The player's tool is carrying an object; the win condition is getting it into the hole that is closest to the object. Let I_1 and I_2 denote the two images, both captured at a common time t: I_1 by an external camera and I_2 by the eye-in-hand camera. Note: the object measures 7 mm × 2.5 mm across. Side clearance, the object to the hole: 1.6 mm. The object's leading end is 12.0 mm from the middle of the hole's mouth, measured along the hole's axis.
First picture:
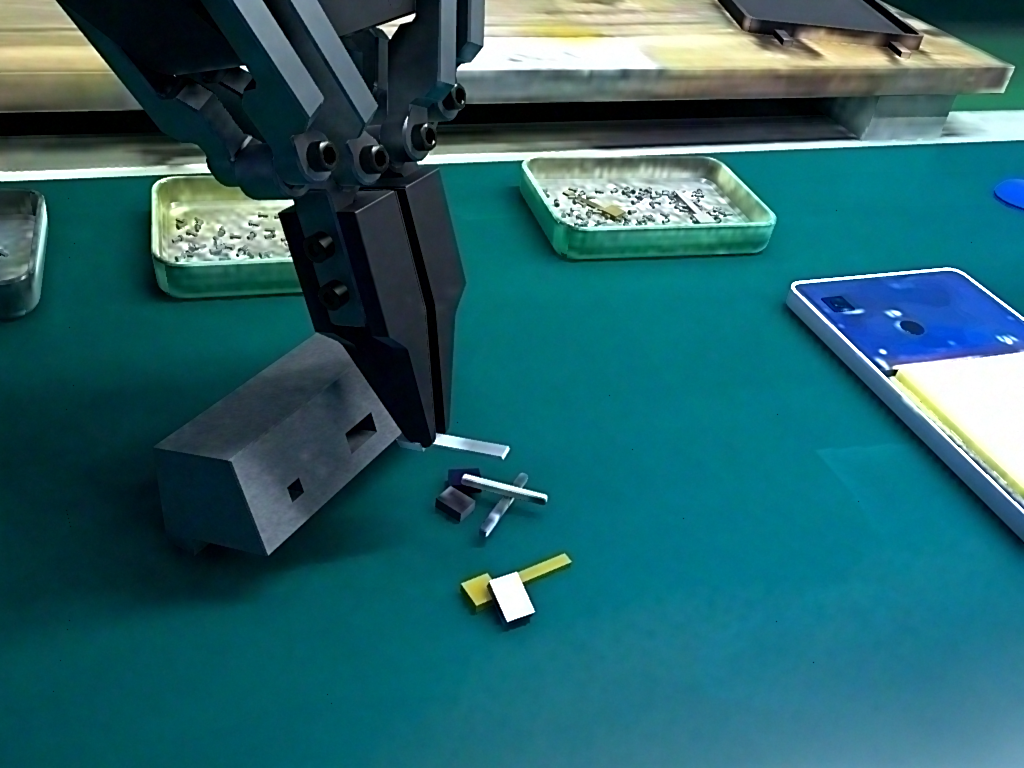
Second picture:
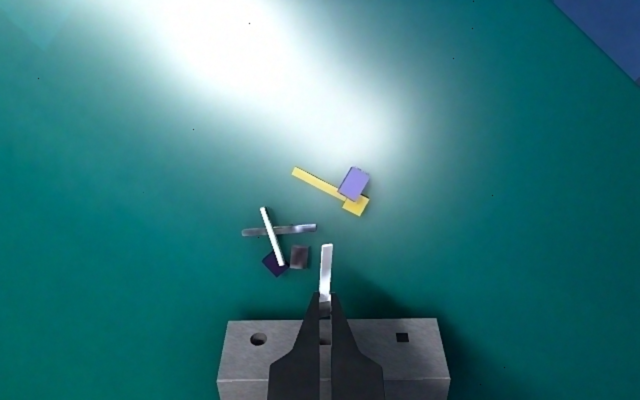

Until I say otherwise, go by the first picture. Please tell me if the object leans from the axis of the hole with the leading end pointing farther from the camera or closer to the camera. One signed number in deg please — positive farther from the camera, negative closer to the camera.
3
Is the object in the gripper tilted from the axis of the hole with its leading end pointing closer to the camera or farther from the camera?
farther
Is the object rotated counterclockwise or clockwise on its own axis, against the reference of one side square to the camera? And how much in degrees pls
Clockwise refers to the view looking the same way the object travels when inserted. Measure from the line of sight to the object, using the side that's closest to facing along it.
clockwise, 36°
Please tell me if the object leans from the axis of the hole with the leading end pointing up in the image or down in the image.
up
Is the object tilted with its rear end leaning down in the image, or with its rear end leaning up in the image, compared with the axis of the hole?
down
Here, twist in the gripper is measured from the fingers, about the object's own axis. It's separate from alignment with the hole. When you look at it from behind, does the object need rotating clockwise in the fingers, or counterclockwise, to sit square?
clockwise
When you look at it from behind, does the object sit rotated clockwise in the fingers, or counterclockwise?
counterclockwise
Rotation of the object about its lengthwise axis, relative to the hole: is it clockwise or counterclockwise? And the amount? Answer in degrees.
counterclockwise, 16°
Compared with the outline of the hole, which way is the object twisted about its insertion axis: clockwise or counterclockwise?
It's twisted counterclockwise.
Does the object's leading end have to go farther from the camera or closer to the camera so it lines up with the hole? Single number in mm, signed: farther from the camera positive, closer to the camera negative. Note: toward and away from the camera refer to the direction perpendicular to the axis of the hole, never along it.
-1.4
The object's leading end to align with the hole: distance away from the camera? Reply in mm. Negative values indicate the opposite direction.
-1.4
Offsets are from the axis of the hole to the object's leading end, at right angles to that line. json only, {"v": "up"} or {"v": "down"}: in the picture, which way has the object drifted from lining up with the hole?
{"v": "up"}
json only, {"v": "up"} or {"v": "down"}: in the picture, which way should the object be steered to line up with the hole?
{"v": "down"}
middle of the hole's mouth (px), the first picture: [361, 432]
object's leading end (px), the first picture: [406, 432]
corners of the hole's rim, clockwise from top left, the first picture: [345, 433], [371, 411], [377, 431], [351, 454]
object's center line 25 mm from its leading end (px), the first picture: [493, 448]
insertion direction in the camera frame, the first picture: [-0.86, -0.08, 0.51]
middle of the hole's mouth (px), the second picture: [330, 338]
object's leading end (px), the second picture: [323, 313]
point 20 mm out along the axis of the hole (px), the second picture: [329, 295]
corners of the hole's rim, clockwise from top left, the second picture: [315, 331], [345, 331], [345, 344], [314, 345]
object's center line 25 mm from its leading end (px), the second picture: [327, 254]
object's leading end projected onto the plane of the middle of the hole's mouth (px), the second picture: [324, 339]
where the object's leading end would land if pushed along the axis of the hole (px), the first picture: [366, 427]
